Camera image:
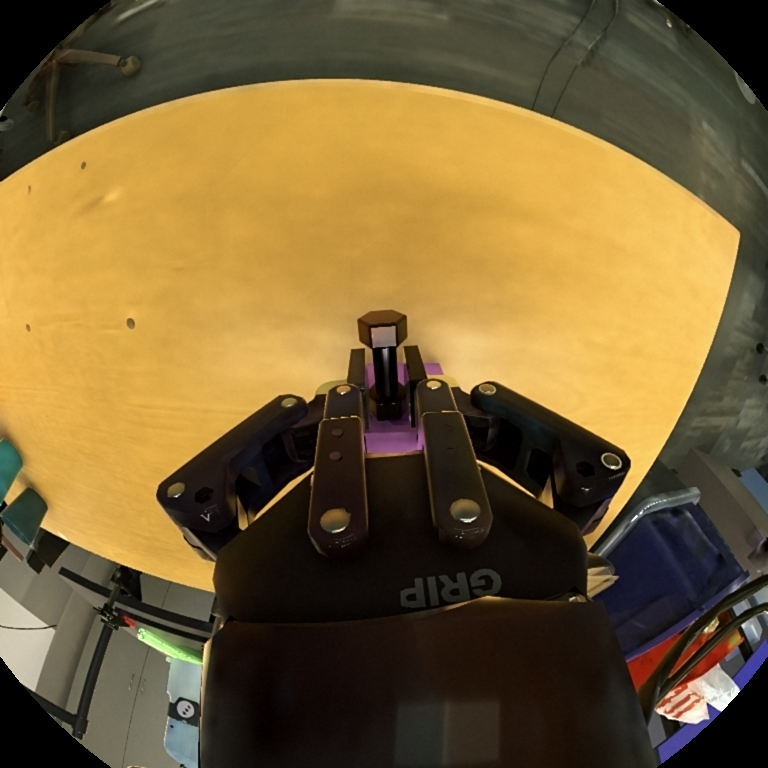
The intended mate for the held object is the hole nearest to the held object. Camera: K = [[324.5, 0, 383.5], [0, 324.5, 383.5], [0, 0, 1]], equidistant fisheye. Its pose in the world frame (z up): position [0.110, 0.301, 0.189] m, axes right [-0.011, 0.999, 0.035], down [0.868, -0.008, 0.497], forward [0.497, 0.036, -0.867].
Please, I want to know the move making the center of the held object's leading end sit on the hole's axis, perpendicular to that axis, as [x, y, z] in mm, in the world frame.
[0.0, 8.6, -2.1]
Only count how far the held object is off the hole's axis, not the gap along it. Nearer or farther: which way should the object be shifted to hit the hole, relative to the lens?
Farther
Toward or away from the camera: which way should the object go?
Away from the camera
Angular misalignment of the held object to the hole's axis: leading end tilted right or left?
Right
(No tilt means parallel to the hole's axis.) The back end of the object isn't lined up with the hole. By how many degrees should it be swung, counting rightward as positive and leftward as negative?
+4°
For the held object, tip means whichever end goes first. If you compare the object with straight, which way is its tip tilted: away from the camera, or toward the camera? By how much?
Away from the camera, 2 degrees
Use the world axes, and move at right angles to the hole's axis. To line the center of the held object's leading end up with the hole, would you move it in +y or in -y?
+y
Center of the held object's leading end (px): (388, 410)
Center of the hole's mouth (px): (405, 410)
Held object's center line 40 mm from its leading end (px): (383, 336)
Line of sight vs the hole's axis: 56°
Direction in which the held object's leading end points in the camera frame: [0.06, 0.85, 0.52]
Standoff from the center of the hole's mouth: 0.0014 m
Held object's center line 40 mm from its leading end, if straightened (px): (390, 334)
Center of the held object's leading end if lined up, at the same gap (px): (405, 408)
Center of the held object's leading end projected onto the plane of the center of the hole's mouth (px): (388, 412)
